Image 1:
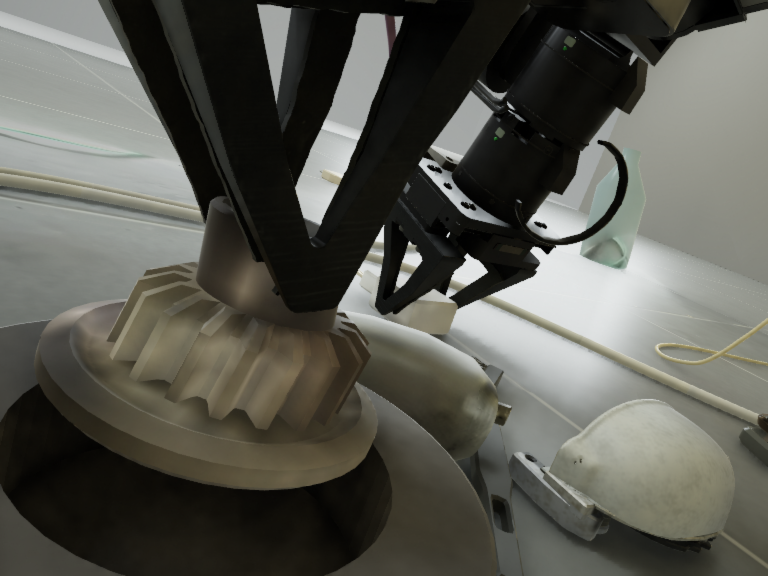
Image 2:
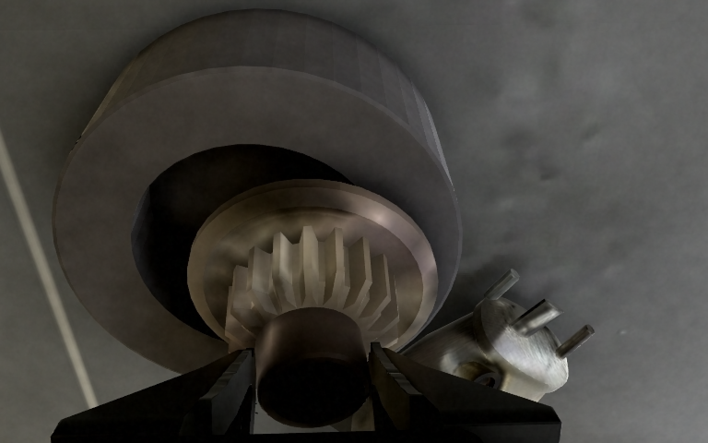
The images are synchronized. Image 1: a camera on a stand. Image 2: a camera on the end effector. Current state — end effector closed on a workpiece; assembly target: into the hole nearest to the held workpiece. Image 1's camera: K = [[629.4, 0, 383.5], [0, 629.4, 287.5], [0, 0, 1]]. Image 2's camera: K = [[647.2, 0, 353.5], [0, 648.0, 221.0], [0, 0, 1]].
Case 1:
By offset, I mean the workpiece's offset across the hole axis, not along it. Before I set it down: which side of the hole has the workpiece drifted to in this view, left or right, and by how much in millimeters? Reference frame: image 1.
Left, 3 millimeters
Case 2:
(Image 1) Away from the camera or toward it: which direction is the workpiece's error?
Away from the camera.
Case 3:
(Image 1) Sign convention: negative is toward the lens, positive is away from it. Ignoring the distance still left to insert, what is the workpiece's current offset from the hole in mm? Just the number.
17
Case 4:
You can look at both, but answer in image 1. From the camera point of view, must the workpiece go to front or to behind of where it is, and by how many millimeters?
To front, 17 mm
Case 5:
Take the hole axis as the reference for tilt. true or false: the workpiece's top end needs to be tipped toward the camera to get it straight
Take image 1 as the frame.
true
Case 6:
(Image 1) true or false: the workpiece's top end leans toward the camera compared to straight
false
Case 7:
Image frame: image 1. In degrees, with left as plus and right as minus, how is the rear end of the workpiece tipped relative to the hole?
-3°
